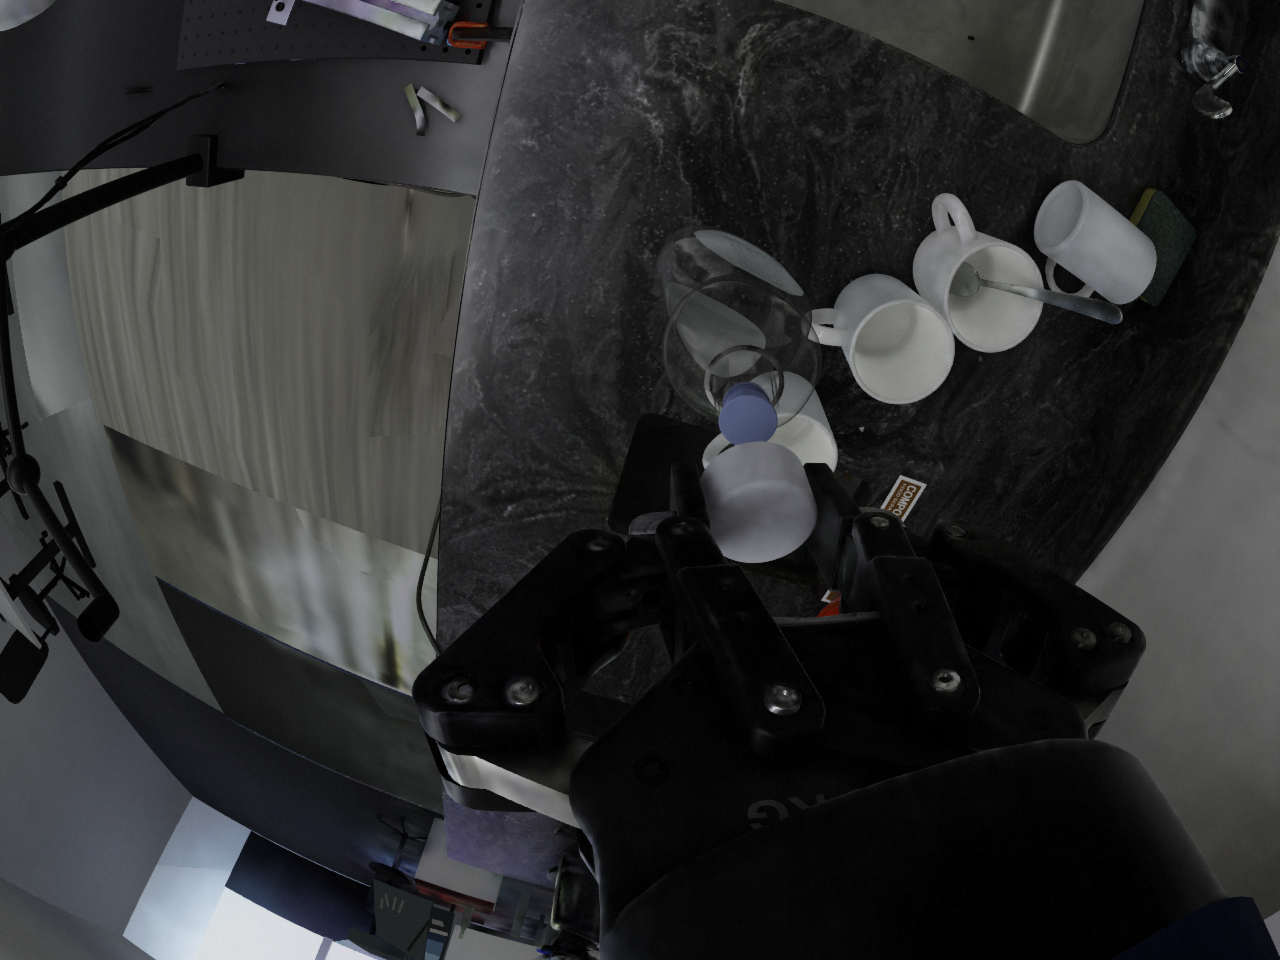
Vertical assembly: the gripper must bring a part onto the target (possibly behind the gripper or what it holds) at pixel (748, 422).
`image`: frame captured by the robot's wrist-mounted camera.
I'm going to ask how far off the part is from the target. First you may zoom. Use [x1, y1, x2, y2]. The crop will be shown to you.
[670, 350, 890, 570]
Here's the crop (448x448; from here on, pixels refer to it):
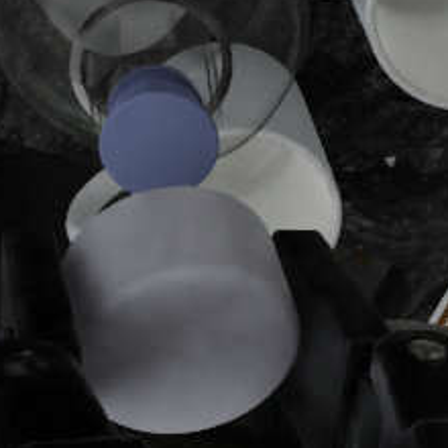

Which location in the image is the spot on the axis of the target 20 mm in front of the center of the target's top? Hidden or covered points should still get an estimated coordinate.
(162, 208)

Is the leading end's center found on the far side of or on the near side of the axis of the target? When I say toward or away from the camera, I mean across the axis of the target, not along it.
Far side

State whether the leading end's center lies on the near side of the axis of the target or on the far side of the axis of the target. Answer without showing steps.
Far side

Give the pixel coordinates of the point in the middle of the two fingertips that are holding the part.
(166, 287)

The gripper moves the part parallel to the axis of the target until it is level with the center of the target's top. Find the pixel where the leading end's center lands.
(160, 157)

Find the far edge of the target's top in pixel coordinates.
(162, 200)

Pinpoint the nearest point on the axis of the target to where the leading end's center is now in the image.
(165, 263)

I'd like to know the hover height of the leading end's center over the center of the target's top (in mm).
35.5

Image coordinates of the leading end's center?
(167, 274)

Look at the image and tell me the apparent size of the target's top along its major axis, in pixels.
121

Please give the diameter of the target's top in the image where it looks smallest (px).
107

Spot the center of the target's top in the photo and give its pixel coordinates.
(159, 147)

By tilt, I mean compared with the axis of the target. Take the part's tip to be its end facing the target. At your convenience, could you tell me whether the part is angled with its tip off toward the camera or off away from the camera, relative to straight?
Toward

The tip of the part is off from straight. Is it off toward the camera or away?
toward

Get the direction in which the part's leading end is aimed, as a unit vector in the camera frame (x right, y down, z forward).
[-0.02, -0.64, 0.77]

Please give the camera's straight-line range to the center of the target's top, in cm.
19.9 cm

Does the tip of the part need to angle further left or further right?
Further right

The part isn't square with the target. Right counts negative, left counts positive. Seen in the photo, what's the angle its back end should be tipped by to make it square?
7.8°
